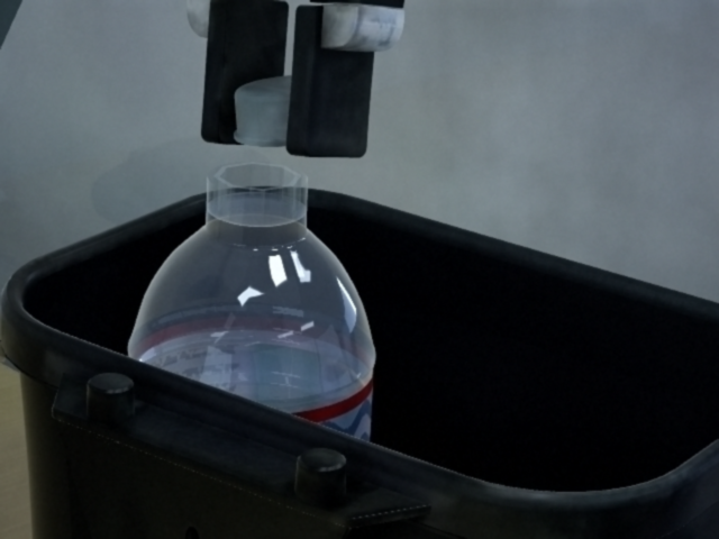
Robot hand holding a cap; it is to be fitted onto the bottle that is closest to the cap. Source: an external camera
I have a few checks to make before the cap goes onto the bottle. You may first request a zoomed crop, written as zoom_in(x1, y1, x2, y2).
zoom_in(170, 30, 440, 300)
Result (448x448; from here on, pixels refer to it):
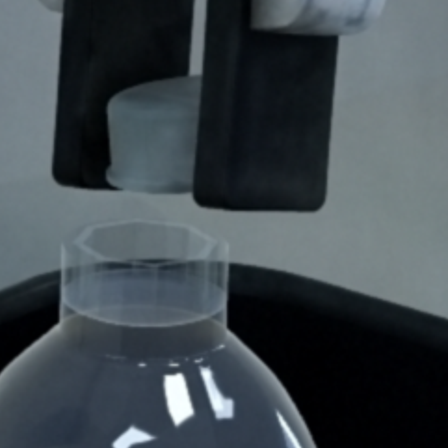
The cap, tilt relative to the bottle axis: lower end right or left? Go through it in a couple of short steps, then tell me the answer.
Lower end at (202, 170)
10 mm back along its center line: (196, 106)
If it were straight, that would be at (205, 107)
The difference has a component of 8.8 px left
At about 6.61 px/mm, that's 8.8 / 6.61 = 1.3 mm
Its rear end leans asin(1.3 / 10) = 7° that way, so its lower end points right
Answer: right
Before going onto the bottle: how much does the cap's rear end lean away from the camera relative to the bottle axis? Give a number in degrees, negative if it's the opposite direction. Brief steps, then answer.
If it were straight, the cap would be seen about 72° from end-on
It's seen about 77° from end-on
Its rear end leans 77 - 72 = 5° away from the camera, so its lower end points toward the camera
Answer: 5
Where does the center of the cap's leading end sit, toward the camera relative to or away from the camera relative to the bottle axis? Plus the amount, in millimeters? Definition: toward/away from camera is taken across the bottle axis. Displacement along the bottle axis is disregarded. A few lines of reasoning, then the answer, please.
Lower end at (202, 170), bottle at (145, 242)
Gap along the axis ≈ 9.7 mm
Pushed straight on, it lands at (200, 231)
Its miss has a component of 13.2 px away from the camera
Scale that way ≈ 2.14 px/mm
Offset = 13.2 / 2.14 = 6.2 mm
Answer: 6.2 mm away
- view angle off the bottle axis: 71 degrees
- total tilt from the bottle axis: 9 degrees
